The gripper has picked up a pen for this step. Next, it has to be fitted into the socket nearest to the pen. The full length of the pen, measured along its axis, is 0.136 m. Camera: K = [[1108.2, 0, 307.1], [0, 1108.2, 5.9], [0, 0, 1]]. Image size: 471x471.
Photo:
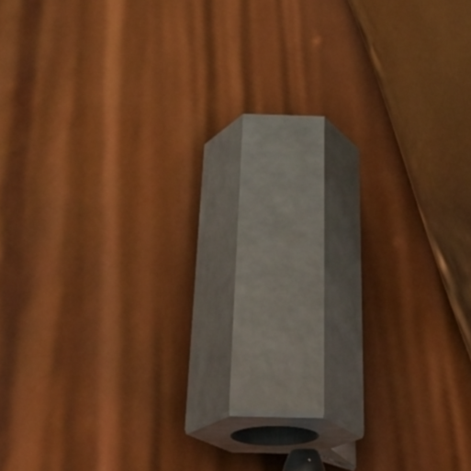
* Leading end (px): [304, 448]
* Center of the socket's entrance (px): [274, 436]
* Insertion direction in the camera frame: [0.01, -0.83, 0.56]
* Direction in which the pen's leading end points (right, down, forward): [0.01, -0.94, 0.35]
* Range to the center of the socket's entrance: 15.9 cm
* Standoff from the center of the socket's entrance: 1.2 mm
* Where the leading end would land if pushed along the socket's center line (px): [304, 439]

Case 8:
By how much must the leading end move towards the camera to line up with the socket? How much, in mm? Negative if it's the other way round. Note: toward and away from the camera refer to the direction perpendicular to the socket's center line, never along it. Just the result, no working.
1.6

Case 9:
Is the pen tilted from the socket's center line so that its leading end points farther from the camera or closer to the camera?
Closer

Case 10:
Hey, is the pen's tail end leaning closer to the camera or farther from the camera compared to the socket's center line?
Farther
